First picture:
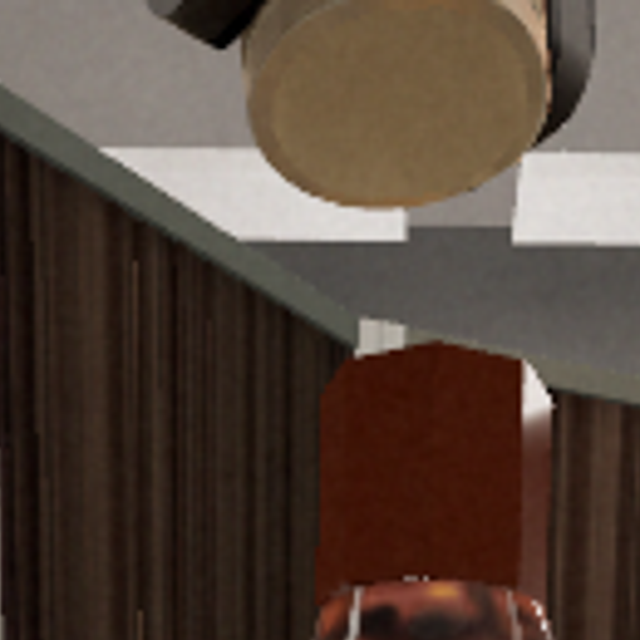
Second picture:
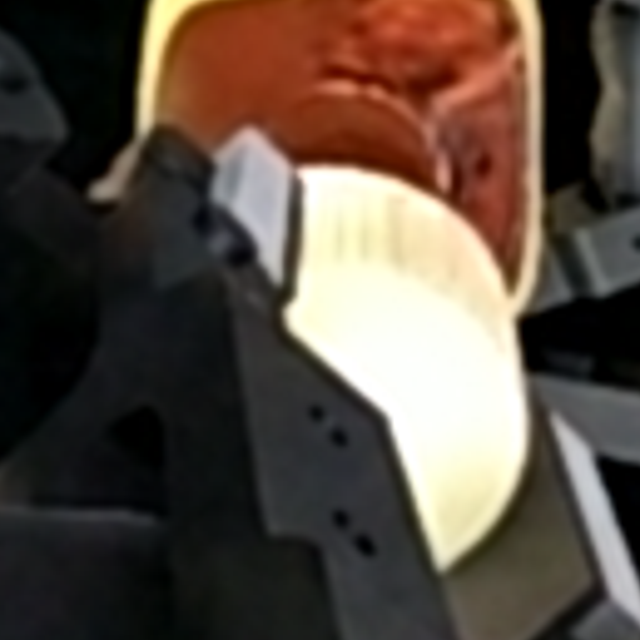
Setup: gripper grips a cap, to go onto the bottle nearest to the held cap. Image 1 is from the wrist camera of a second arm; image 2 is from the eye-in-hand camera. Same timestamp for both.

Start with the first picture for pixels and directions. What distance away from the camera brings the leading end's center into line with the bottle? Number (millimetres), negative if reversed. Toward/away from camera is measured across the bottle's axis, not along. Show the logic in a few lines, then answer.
Leading end at (402, 121), bottle at (435, 399)
Gap along the axis ≈ 26.7 mm
Pushed straight on, it lands at (398, 400)
Its miss has a component of 2.0 px farther from the camera
Scale that way ≈ 4.35 px/mm
Offset = 2.0 / 4.35 = 0.5 mm
=> -0.5
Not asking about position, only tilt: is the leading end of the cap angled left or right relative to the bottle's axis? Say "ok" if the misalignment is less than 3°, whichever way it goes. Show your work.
Leading end at (402, 121)
10 mm back along its center line: (392, 15)
If it were straight, that would be at (404, 13)
The difference has a component of 11.6 px left
At about 9.83 px/mm, that's 11.6 / 9.83 = 1.2 mm
Its tail end leans asin(1.2 / 10) = 7° that way, so its leading end points right
=> Right
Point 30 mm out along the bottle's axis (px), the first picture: (442, 84)
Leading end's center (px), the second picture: (345, 320)
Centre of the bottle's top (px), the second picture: (345, 224)
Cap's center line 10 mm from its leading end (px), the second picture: (344, 361)
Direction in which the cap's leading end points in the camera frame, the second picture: [0.02, -0.21, 0.98]
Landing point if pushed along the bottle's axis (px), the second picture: (342, 260)
